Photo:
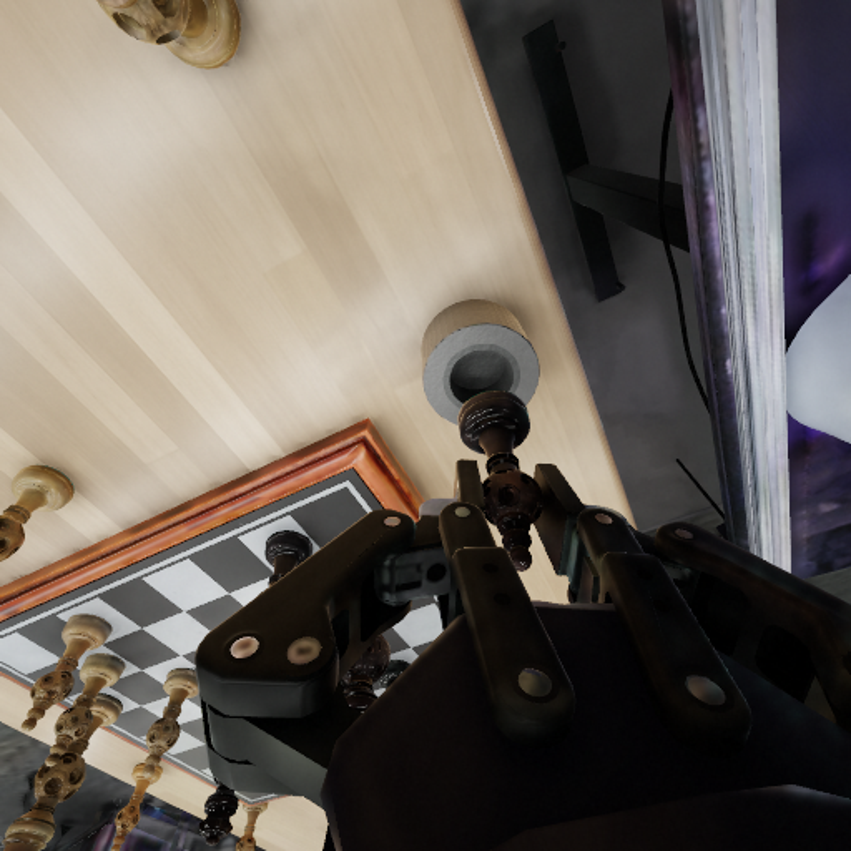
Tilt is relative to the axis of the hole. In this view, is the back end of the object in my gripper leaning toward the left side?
Yes
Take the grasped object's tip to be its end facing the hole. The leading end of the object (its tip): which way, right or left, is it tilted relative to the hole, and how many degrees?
Right, 3°
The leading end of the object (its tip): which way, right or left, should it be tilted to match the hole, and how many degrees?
Left, 3°
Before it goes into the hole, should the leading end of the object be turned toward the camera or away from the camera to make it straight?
away
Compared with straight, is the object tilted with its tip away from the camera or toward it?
It's tilted with its tip toward the camera.
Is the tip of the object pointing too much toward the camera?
Yes
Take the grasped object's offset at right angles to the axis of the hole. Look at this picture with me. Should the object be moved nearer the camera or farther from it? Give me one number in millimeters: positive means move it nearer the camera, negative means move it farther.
-2.1 mm
